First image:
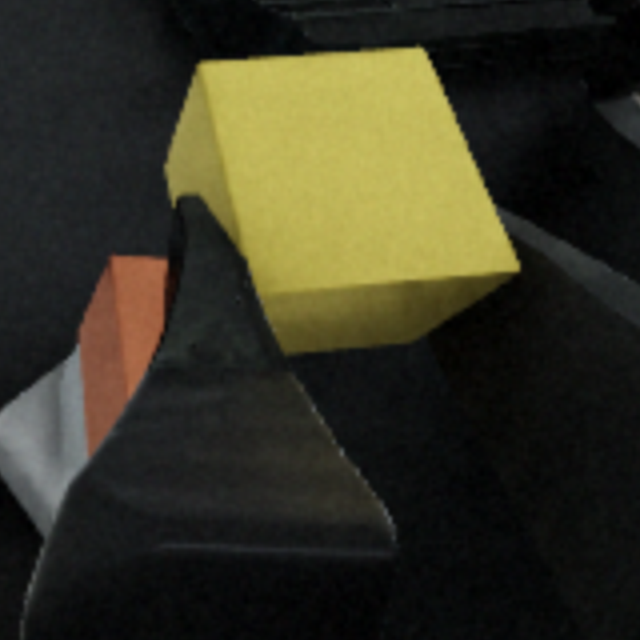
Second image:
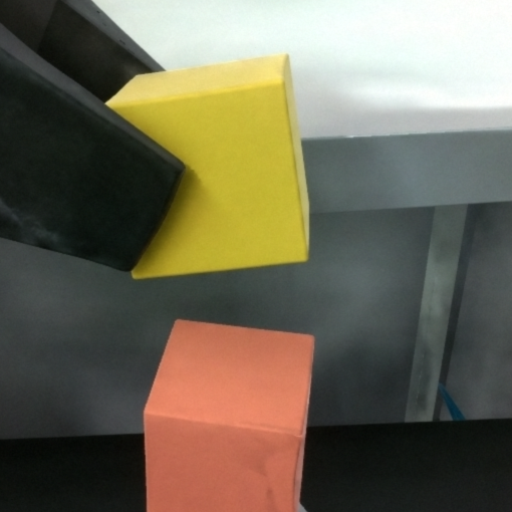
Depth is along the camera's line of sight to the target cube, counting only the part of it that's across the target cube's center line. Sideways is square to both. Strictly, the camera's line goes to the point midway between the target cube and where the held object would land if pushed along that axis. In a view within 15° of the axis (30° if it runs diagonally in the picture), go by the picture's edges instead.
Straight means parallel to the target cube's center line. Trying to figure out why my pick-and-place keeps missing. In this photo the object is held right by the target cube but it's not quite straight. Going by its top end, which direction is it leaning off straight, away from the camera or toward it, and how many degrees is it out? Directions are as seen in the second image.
Away from the camera, 12°
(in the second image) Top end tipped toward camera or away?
away
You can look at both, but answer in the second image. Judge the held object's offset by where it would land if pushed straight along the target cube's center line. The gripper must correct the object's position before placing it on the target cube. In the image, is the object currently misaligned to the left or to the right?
To the left
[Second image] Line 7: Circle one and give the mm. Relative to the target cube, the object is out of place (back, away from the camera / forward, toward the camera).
Forward, toward the camera, 1.8 mm
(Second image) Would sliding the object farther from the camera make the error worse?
No
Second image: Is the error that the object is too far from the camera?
No
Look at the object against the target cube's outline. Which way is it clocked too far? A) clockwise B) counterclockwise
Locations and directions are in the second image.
B
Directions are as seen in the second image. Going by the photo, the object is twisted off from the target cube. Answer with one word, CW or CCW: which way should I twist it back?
CW
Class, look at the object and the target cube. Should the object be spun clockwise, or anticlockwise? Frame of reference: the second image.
clockwise
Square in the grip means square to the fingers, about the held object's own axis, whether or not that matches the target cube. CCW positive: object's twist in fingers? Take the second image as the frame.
+7°
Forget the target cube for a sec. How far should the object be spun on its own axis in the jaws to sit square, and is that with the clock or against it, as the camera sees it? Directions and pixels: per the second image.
7 degrees with the clock
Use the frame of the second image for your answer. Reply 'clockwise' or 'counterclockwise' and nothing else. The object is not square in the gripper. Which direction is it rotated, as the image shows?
counterclockwise
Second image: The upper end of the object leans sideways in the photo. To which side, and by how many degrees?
Left, 10°
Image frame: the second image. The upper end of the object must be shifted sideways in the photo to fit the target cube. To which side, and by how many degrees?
Right, 10°
